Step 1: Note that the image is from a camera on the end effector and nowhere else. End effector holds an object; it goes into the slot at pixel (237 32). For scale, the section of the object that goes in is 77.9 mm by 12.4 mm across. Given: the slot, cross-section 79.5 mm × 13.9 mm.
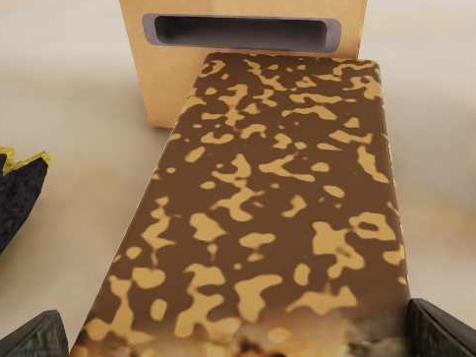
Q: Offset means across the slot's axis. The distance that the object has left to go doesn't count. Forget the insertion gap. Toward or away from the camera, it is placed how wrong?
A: Too far away from the camera
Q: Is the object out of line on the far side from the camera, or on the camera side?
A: On the far side from the camera, 4.8 mm.
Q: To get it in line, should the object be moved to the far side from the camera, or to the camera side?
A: To the camera side, 4.8 mm.
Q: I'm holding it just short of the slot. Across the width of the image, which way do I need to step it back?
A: To the left.
